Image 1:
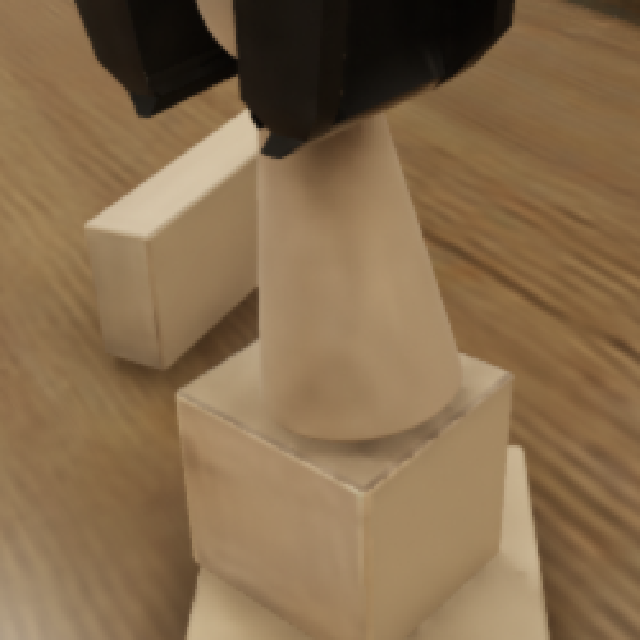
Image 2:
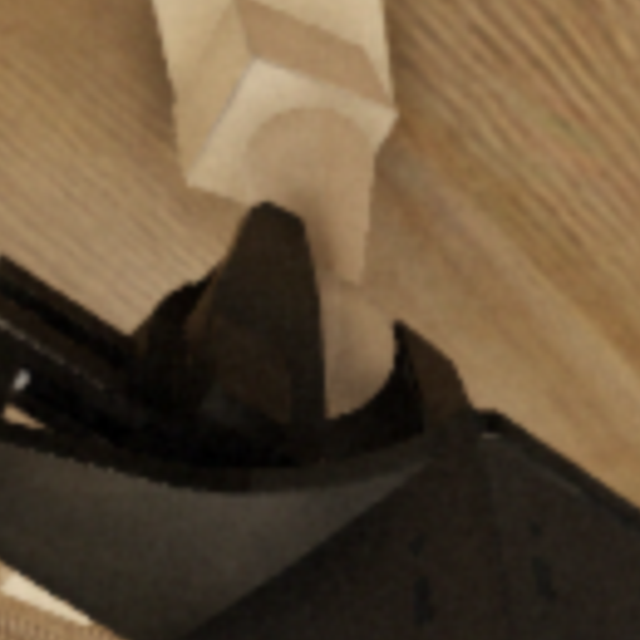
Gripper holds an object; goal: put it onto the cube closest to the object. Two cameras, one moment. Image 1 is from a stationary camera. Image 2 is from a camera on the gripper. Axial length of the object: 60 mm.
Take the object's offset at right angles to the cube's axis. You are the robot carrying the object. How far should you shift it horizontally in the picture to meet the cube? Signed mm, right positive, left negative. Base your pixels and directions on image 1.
-2.3 mm
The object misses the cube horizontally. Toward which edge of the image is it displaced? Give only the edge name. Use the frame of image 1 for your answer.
right
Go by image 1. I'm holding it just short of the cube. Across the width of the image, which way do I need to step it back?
To the left.
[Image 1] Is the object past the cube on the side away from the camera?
No
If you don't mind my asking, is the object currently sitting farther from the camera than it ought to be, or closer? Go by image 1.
closer
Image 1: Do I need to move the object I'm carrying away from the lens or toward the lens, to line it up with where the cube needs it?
I need to move it away from the lens.
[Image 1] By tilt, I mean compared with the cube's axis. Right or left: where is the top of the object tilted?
left
